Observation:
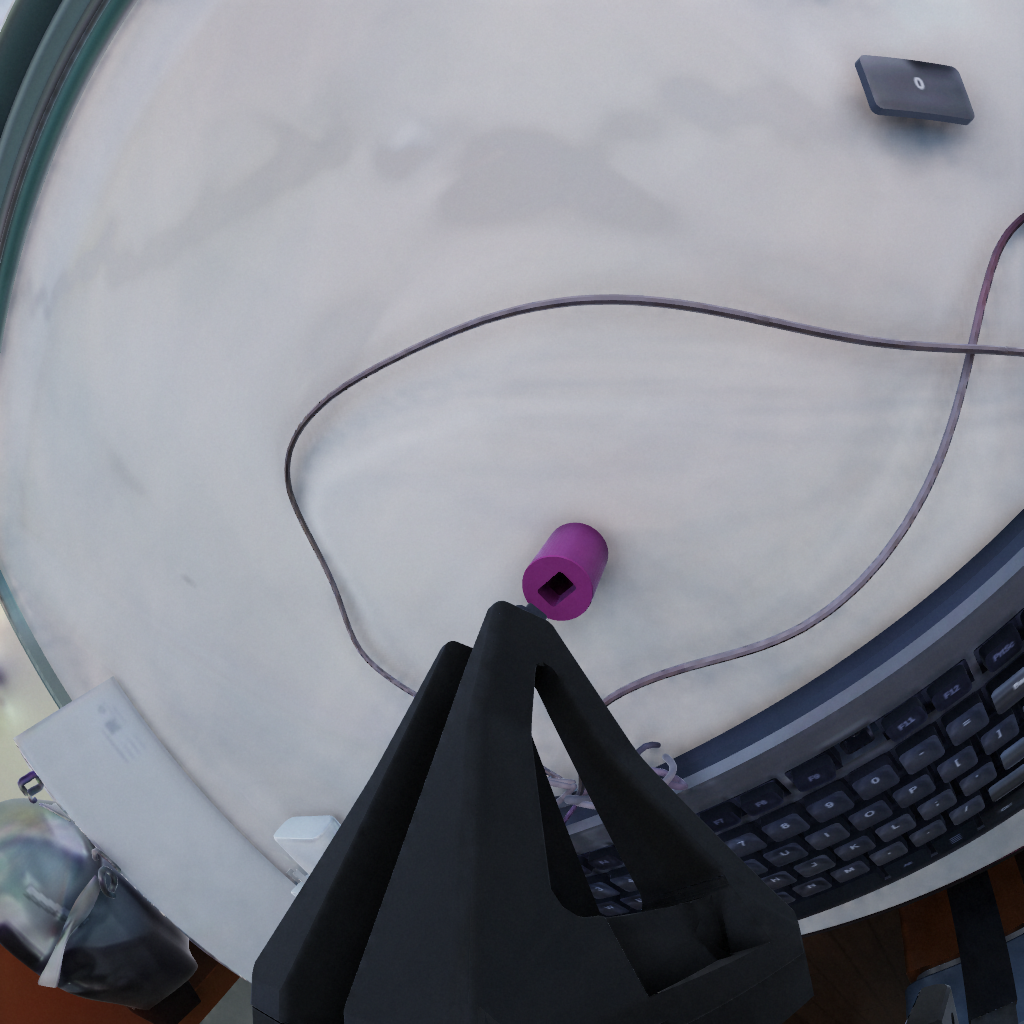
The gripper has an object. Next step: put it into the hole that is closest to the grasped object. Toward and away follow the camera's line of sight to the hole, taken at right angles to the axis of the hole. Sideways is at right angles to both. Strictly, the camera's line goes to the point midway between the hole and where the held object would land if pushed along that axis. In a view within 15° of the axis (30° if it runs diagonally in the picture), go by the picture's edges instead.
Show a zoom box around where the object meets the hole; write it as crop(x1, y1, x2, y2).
crop(460, 520, 600, 660)
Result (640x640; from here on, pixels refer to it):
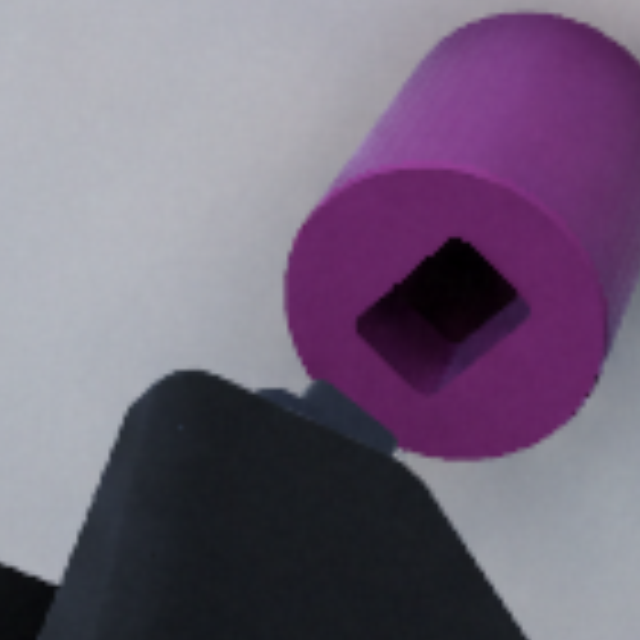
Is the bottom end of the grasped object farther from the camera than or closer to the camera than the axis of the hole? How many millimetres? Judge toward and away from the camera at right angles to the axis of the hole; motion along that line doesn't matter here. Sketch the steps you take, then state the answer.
Leading end at (313, 461), hole at (441, 318)
Gap along the axis ≈ 24.0 mm
Pushed straight in, it lands at (435, 255)
Its miss has a component of 52.1 px closer to the camera
Scale that way ≈ 14.43 px/mm
Offset = 52.1 / 14.43 = 3.6 mm
Final answer: closer, 3.6 mm
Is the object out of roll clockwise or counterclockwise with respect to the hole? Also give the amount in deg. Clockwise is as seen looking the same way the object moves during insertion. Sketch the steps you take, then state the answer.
Across its leading end, its midline runs from (270, 427) to (355, 494)
Matched to the hole, that would run from (274, 423) to (351, 498)
So it's rolled about 7° counterclockwise
Final answer: counterclockwise, 7°
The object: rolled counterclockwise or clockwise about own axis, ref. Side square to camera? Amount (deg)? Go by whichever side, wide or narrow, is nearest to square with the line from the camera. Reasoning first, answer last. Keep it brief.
Across its leading end, its midline runs from (270, 427) to (355, 494)
Square to the camera, that would run from (266, 432) to (359, 489)
So it's rolled about 9° clockwise
Final answer: clockwise, 9°
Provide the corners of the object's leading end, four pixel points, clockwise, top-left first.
(318, 373), (404, 442), (308, 544), (224, 478)
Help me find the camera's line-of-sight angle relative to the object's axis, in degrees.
35°
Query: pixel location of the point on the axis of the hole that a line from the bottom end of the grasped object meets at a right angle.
(321, 531)
